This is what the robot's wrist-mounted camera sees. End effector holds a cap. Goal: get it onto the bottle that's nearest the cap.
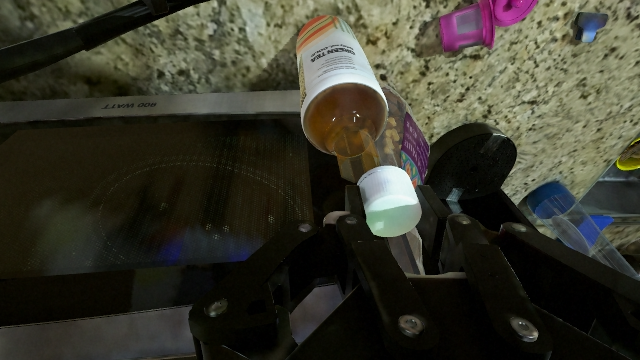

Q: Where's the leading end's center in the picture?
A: (383, 187)
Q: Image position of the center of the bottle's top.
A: (359, 167)
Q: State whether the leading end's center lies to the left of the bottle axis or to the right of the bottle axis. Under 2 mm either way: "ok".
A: right
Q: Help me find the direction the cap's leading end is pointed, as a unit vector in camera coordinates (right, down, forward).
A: [0.03, -0.64, 0.77]
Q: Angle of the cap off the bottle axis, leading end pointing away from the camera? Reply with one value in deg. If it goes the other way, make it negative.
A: +5
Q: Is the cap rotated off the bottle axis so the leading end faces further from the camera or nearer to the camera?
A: further
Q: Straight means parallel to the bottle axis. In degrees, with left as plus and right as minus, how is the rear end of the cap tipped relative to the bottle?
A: +6°
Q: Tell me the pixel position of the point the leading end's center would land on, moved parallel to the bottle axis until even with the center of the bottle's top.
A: (376, 167)
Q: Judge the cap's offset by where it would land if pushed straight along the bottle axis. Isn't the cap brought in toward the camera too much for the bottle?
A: No
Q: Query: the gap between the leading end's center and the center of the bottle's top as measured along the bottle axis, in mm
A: 17.7
